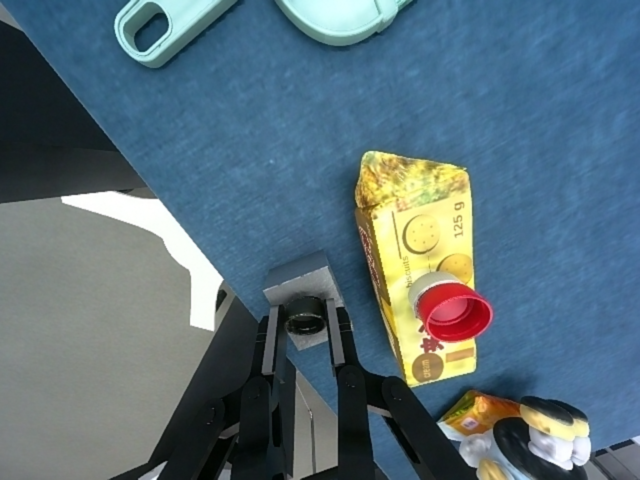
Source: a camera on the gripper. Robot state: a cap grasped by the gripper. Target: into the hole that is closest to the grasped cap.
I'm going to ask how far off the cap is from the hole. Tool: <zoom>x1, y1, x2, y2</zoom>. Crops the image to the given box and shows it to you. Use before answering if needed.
<zoom>250, 250, 350, 350</zoom>
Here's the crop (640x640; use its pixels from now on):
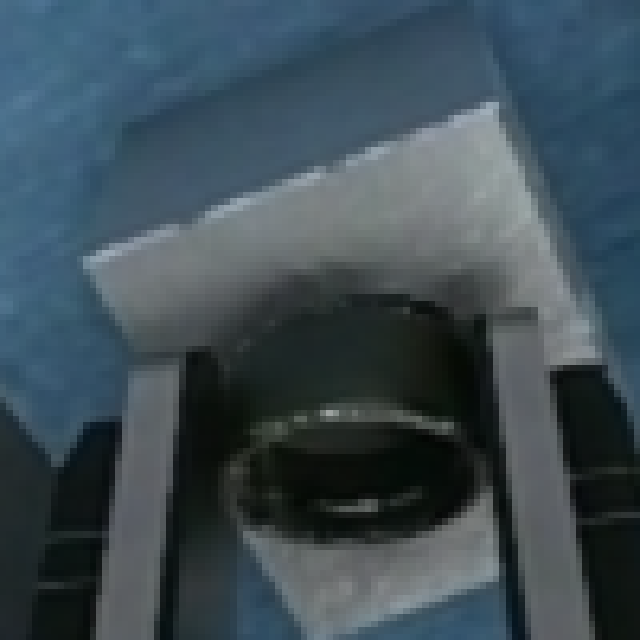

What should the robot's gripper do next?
Tilt the cap's back end 19° toward the viewer, pivoting on its leading end. Shift the cap 2 mm to the right and 9 mm away from the viewer. Then slide it straight in.
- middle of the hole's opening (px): [371, 398]
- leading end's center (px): [352, 373]
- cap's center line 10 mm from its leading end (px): [354, 465]
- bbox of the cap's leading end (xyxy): [223, 299, 478, 439]
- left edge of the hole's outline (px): [243, 406]
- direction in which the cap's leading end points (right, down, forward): [-0.08, -0.63, 0.77]
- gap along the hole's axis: 6 mm
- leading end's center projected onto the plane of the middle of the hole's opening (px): [351, 337]
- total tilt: 19°
